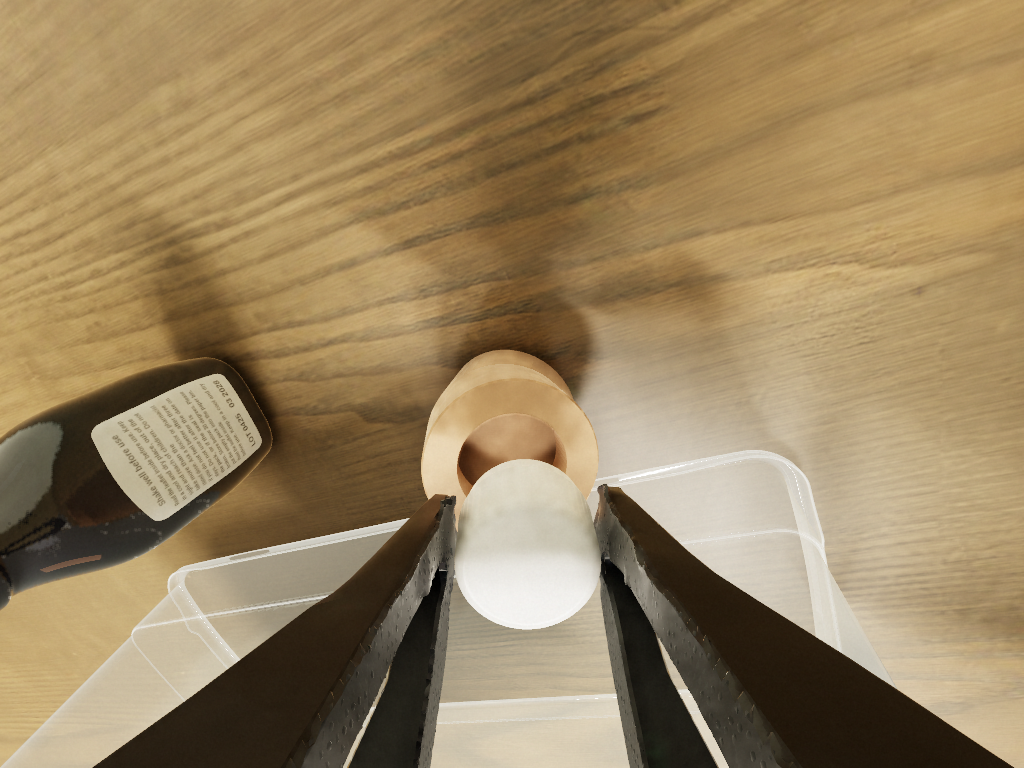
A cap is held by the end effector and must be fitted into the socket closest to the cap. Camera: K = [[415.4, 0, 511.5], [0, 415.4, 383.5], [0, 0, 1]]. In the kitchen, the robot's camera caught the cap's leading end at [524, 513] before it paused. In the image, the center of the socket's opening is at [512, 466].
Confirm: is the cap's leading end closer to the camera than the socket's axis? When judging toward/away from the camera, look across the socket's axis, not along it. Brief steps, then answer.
Leading end at [524, 513], socket at [512, 466]
Gap along the axis ≈ 17.6 mm
Pushed straight in, it lands at [514, 482]
Its miss has a component of 14.9 px farther from the camera
Scale that way ≈ 3.23 px/mm
Offset = 14.9 / 3.23 = 4.6 mm
Answer: No
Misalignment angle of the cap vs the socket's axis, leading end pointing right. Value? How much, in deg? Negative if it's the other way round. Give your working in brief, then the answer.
Leading end at [524, 513]
20 mm back along its center line: [528, 566]
If it were straight, that would be at [541, 565]
The difference has a component of 12.8 px left
At about 5.07 px/mm, that's 12.8 / 5.07 = 2.5 mm
Its rear end leans asin(2.5 / 20) = 7° that way, so its leading end points right
Answer: 7
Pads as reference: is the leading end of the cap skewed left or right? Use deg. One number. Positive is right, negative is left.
-1
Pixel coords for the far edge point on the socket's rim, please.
[528, 514]
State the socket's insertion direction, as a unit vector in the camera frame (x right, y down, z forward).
[-0.14, -0.21, 0.97]
